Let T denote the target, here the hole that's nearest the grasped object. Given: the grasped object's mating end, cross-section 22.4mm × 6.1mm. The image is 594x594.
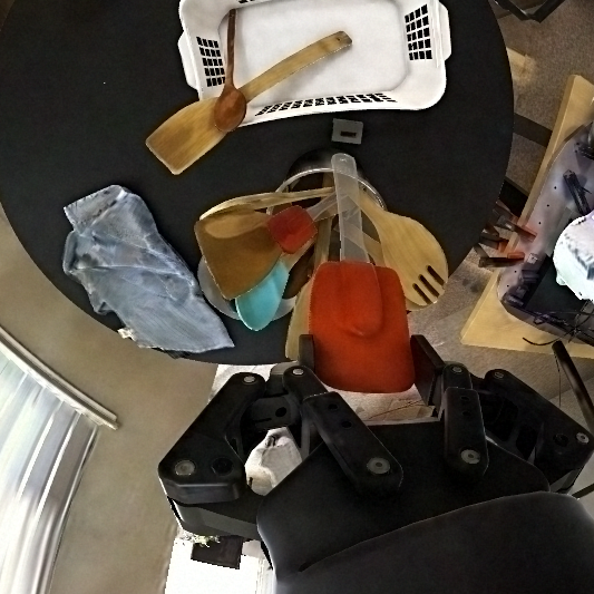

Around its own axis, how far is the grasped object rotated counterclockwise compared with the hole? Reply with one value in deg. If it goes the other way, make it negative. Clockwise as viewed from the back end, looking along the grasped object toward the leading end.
0
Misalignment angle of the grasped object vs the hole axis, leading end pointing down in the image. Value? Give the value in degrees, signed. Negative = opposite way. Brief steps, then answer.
Leading end at [342, 154]
50 mm back along its center line: [345, 177]
If it were straight, that would be at [345, 167]
The difference has a component of 10.7 px down in the image
At about 1.04 px/mm, that's 10.7 / 1.04 = 10.3 mm
Its back end leans asin(10.3 / 50) = 12° that way, so its leading end points up in the image
Final answer: -12
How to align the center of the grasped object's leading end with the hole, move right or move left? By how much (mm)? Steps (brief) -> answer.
Leading end at [342, 154], hole at [348, 134]
Gap along the axis ≈ 132.8 mm
Pushed straight in, it lands at [337, 135]
Its miss has a component of 11.6 px left
Scale that way ≈ 0.71 px/mm
Offset = 11.6 / 0.71 = 16.3 mm
Final answer: Right, 16.3 mm
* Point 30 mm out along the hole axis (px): [350, 138]
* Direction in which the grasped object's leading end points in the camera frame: [0.04, -0.80, 0.59]
